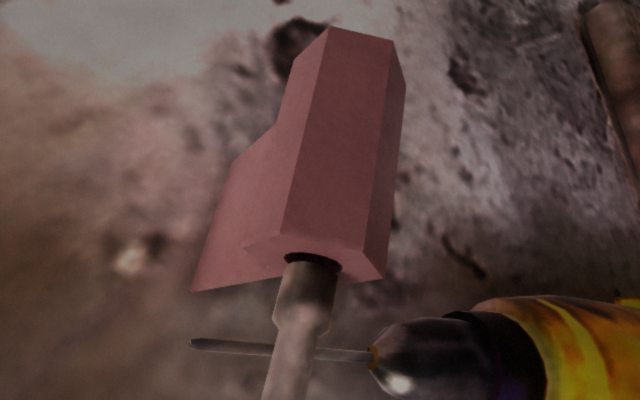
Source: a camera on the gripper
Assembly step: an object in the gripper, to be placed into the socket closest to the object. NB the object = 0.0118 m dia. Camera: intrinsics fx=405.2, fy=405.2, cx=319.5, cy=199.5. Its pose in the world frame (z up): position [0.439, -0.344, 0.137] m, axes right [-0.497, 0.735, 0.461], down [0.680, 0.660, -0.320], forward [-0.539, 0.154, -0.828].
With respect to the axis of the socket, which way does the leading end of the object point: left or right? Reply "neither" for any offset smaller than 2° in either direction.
neither
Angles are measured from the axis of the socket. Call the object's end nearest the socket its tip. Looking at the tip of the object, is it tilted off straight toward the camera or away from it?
Away
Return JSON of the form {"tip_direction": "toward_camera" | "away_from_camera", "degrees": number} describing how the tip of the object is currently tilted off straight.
{"tip_direction": "away_from_camera", "degrees": 9}
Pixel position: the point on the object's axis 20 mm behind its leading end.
(290, 369)
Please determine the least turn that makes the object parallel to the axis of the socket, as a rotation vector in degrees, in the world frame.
[-3, 7, 5]
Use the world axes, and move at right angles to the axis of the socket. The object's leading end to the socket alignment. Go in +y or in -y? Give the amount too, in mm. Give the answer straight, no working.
-y, 1.8 mm
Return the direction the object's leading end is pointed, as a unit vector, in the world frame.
[-0.95, -0.30, -0.13]
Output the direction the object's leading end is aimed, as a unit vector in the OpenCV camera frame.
[0.19, -0.80, 0.57]
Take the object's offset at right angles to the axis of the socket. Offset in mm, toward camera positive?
-4.6 mm
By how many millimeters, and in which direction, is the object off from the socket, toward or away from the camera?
4.6 mm away from the camera
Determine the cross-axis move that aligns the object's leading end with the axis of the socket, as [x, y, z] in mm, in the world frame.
[0.8, -1.8, 4.2]
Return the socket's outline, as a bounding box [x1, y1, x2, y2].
[283, 252, 342, 273]
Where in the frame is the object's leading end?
(311, 274)
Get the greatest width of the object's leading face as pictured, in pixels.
54 px
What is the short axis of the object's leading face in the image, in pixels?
23 px
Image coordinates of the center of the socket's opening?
(313, 263)
